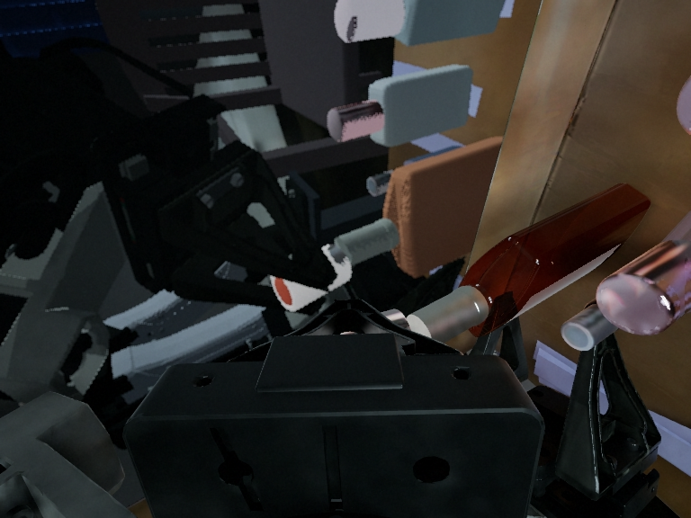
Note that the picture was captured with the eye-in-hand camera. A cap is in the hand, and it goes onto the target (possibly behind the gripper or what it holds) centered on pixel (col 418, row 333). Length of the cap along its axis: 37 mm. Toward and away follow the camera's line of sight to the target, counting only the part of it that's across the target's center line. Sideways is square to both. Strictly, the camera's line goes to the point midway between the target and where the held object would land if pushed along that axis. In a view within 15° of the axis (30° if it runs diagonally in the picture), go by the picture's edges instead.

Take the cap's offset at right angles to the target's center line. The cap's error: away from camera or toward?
Away from the camera.
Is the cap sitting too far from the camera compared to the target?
Yes
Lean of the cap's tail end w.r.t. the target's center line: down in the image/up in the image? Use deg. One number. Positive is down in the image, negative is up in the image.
-10
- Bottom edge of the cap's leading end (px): (410, 358)
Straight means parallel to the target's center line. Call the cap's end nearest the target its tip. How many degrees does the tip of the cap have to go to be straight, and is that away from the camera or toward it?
2°, away from the camera
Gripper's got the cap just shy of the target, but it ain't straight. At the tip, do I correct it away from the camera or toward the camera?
Away
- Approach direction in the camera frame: [0.86, -0.35, 0.38]
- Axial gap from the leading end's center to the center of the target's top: 5.6 mm
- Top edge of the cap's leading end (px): (392, 309)
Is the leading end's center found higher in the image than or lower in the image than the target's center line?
Higher
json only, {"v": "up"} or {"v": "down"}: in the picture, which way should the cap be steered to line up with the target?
{"v": "down"}
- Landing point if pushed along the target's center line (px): (411, 328)
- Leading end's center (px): (401, 333)
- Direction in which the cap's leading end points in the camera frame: [0.93, -0.20, 0.29]
